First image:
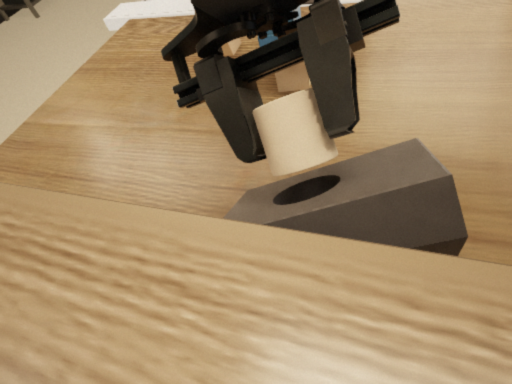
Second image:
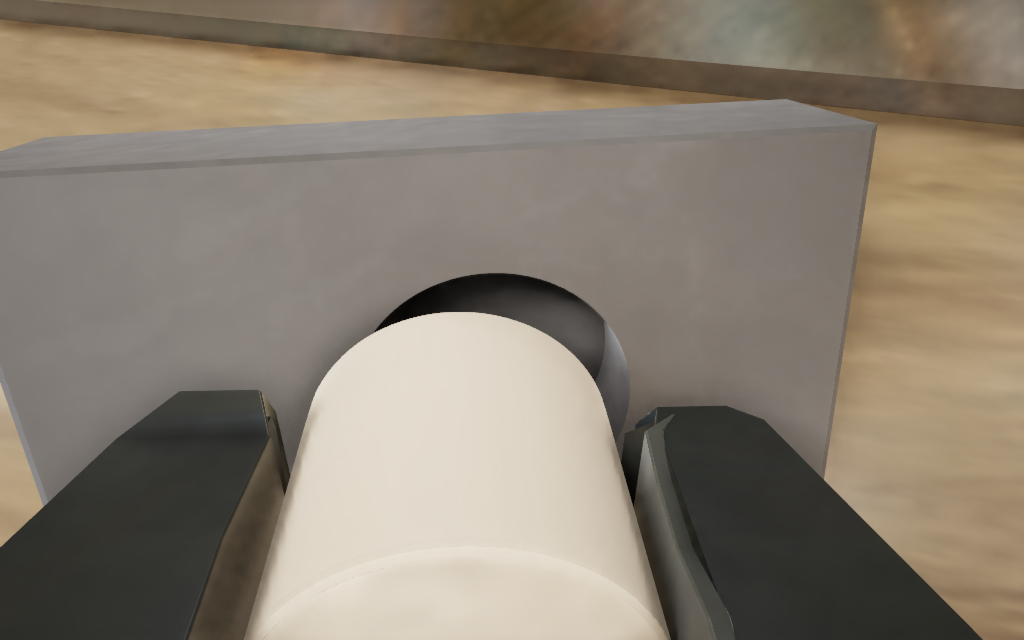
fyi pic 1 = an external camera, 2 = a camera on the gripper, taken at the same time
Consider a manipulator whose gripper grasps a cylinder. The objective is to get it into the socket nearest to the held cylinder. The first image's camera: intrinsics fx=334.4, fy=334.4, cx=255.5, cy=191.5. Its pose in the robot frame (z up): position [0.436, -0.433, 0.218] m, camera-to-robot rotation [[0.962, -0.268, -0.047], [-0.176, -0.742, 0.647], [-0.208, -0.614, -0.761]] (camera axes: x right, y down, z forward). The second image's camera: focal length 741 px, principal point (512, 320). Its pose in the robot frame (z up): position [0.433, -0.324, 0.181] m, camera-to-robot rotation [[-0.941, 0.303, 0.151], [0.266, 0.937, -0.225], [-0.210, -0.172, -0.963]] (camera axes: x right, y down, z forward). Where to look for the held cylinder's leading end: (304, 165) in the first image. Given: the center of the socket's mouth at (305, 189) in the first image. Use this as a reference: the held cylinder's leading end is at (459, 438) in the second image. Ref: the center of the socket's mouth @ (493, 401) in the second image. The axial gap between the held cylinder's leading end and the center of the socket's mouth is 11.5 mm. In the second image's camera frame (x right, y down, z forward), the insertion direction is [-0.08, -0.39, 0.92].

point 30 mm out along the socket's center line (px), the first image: (283, 128)
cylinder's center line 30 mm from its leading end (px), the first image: (284, 99)
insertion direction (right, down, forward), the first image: [0.37, 0.90, 0.22]
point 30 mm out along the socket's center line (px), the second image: (514, 581)
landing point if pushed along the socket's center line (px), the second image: (457, 385)
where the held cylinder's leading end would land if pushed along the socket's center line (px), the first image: (313, 188)

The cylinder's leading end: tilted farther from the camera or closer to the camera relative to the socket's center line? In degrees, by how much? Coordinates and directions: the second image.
closer, 5 deg

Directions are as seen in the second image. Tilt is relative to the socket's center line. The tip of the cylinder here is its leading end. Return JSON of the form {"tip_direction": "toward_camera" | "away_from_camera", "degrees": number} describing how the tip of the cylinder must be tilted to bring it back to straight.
{"tip_direction": "away_from_camera", "degrees": 5}

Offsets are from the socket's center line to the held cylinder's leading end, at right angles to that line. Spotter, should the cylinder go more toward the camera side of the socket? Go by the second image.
No

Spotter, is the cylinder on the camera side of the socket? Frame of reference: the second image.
Yes

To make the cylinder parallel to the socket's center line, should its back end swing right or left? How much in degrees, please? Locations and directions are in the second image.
right, 1 deg

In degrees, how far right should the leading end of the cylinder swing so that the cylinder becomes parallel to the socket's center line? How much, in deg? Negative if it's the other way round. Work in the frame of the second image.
-1

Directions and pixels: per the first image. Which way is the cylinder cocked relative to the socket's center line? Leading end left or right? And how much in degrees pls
left, 2 deg

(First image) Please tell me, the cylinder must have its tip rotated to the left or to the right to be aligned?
To the right.
